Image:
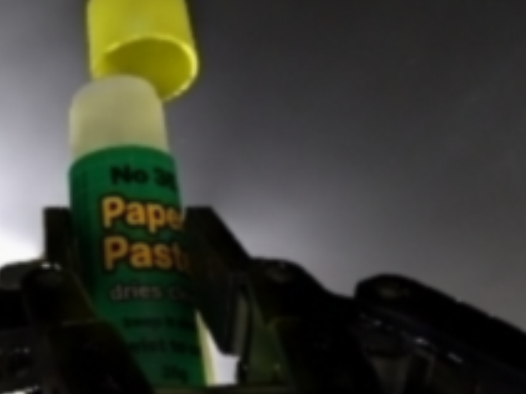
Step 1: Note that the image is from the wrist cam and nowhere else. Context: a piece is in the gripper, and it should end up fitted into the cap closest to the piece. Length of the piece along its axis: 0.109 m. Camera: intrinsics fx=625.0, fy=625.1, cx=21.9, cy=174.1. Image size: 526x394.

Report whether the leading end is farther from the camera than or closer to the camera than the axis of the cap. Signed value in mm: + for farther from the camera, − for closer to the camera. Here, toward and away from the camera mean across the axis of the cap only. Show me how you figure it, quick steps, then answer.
Leading end at (113, 98), cap at (144, 73)
Gap along the axis ≈ 3.2 mm
Pushed straight in, it lands at (113, 90)
Its miss has a component of 12.6 px farther from the camera
Scale that way ≈ 2.25 px/mm
Offset = 12.6 / 2.25 = 5.6 mm
So: 5.6
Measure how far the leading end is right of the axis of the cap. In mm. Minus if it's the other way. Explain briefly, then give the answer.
Leading end at (113, 98), cap at (144, 73)
Gap along the axis ≈ 3.2 mm
Pushed straight in, it lands at (113, 90)
Its miss has a component of 32.6 px left
Scale that way ≈ 3.44 px/mm
Offset = 32.6 / 3.44 = 9.5 mm
So: -9.5
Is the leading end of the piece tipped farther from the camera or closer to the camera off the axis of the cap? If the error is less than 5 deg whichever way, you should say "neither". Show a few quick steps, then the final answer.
If it were straight, the piece would be seen about 50° from end-on
It's seen about 57° from end-on
Its tail end leans 57 - 50 = 7° farther from the camera, so its leading end points closer to the camera
So: closer
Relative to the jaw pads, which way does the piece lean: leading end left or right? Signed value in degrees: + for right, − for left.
0
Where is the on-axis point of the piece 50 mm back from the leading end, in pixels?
(129, 257)
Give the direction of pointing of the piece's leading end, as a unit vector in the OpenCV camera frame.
[-0.02, -0.89, 0.45]
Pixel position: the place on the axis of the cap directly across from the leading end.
(145, 81)
